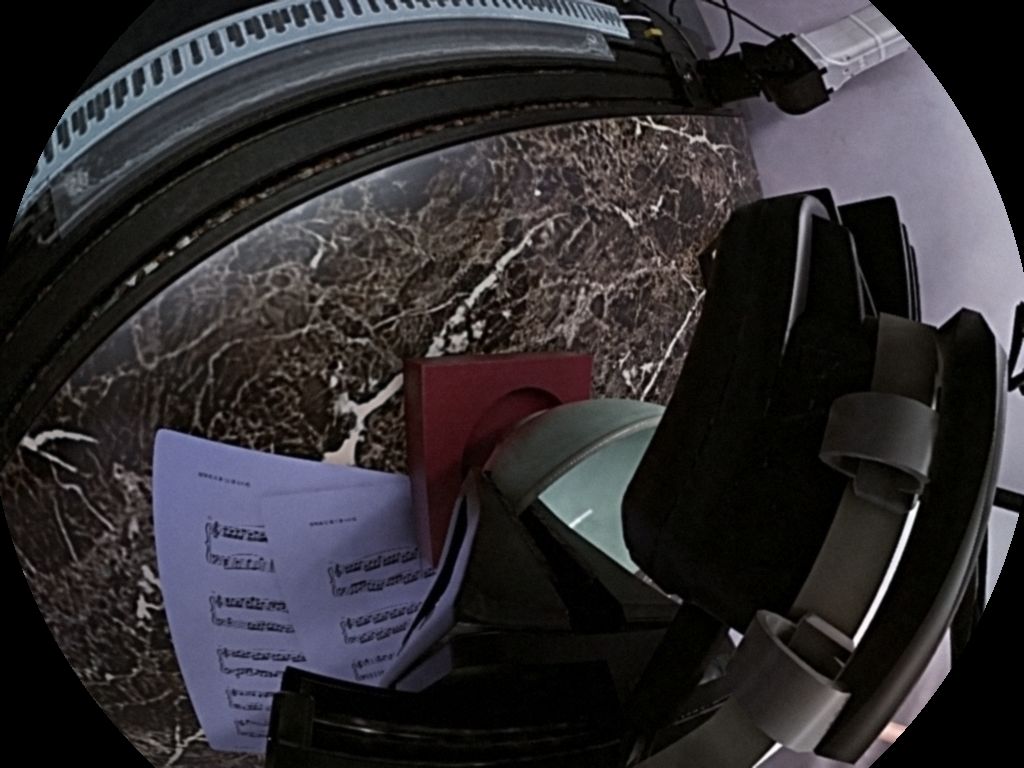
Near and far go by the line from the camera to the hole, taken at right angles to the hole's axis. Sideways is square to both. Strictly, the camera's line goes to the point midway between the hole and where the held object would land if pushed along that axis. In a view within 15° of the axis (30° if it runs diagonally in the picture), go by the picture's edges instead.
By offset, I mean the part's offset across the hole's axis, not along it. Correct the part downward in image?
Yes
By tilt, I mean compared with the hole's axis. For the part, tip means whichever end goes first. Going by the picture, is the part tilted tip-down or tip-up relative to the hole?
tip-up
